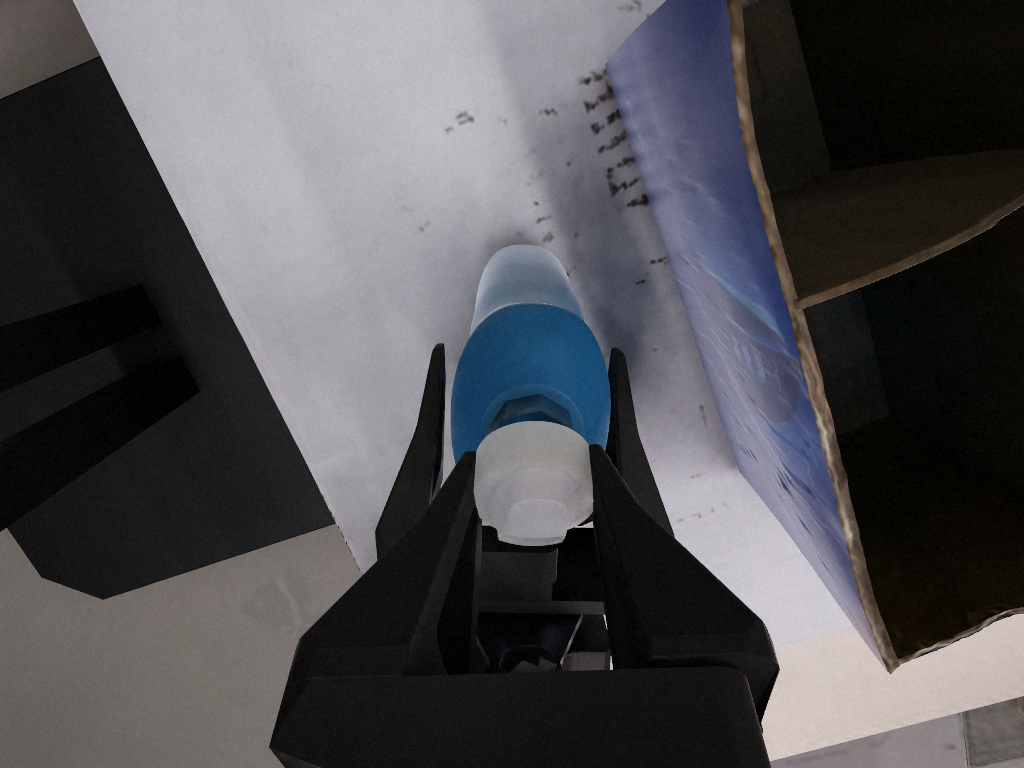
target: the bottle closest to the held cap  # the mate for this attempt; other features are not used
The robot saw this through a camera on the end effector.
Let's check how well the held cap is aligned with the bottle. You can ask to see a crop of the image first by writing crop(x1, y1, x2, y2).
crop(420, 390, 620, 590)
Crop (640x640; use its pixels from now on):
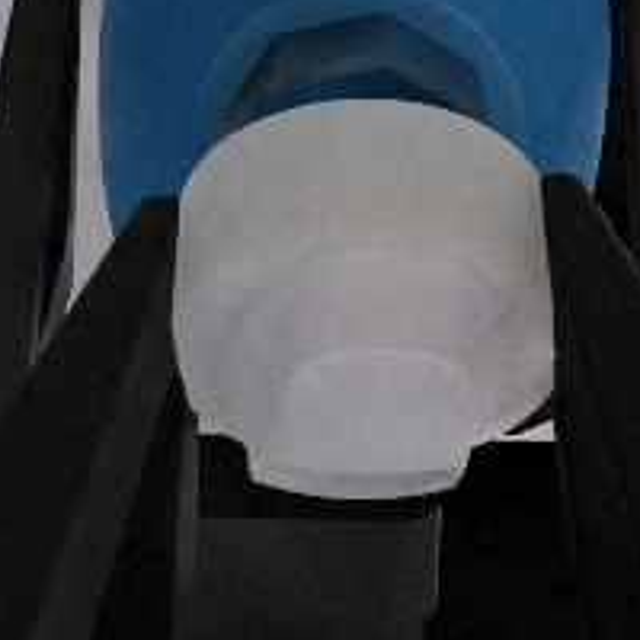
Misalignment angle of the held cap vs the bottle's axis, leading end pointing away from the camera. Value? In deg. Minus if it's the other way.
-27
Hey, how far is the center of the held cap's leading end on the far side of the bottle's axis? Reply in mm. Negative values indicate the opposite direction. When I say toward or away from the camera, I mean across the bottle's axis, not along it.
-0.4
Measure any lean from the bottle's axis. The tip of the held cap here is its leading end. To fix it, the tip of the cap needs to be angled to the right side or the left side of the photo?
It needs to be angled to the left side.
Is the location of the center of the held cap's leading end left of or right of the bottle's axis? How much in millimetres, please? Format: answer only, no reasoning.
Left, 0.1 mm
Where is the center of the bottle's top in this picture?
[361, 189]
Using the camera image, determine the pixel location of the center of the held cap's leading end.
[363, 221]
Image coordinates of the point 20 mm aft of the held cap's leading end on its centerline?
[367, 424]
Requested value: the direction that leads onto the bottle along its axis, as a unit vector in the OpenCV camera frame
[0.00, -0.32, 0.95]
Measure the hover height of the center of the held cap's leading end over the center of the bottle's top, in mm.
7.6 mm
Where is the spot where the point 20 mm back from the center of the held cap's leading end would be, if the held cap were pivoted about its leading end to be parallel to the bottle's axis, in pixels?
[371, 334]
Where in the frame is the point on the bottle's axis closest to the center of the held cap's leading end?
[364, 226]
